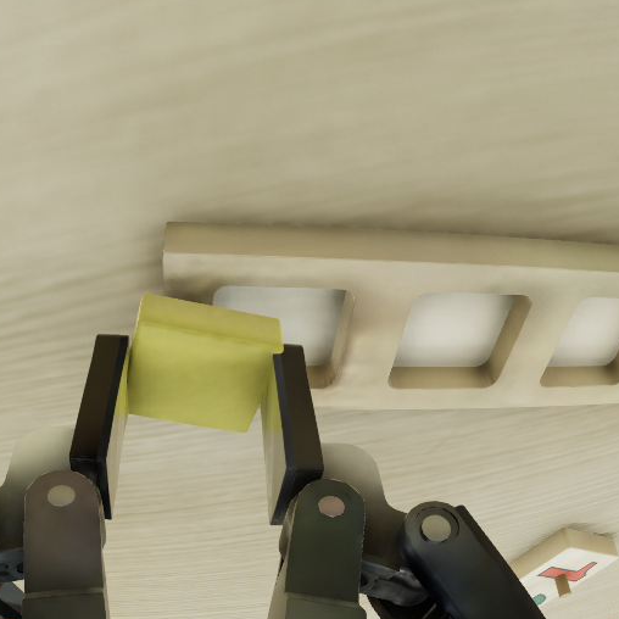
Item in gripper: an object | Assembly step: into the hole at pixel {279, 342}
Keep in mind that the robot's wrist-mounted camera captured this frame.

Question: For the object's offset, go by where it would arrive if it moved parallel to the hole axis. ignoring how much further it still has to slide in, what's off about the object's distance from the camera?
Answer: it's too close

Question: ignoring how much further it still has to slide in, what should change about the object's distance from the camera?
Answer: make it farther

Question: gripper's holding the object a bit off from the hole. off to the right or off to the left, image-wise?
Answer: to the left

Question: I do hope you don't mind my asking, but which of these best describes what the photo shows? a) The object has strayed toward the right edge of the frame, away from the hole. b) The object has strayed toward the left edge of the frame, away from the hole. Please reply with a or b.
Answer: b

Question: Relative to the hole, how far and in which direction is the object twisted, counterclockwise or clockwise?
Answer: It's twisted 12° clockwise.

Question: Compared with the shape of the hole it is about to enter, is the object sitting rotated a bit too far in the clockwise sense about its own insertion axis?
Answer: Yes

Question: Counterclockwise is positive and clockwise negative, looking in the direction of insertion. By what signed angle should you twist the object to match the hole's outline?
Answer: +12°

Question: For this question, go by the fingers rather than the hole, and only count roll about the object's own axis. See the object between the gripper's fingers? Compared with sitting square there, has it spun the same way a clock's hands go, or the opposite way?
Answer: It has spun the same way as a clock's hands, by 10°.

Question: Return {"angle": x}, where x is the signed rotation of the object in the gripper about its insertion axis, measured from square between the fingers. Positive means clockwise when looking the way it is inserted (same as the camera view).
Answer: {"angle": 10}
